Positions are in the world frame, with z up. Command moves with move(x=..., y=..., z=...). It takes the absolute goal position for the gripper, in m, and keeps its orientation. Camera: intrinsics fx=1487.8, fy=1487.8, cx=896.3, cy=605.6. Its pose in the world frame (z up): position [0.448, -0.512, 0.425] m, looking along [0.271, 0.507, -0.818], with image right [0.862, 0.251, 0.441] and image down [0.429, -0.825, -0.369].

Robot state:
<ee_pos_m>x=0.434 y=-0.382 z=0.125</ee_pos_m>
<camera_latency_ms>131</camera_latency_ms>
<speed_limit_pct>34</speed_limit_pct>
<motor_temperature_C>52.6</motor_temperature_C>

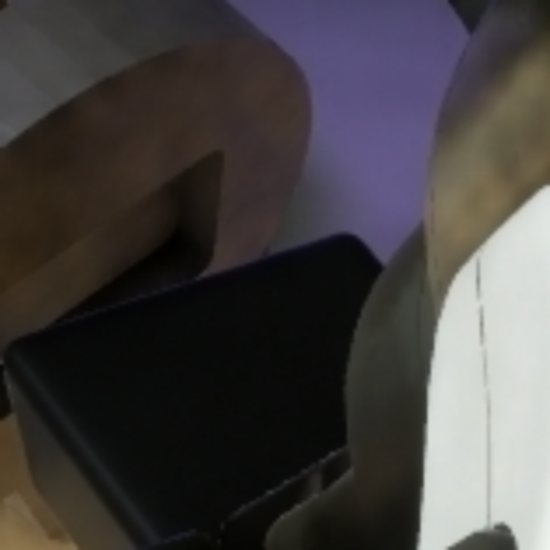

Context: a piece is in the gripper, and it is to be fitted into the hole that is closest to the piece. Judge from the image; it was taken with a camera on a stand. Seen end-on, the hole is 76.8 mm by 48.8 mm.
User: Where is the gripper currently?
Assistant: x=0.434 y=-0.382 z=0.125
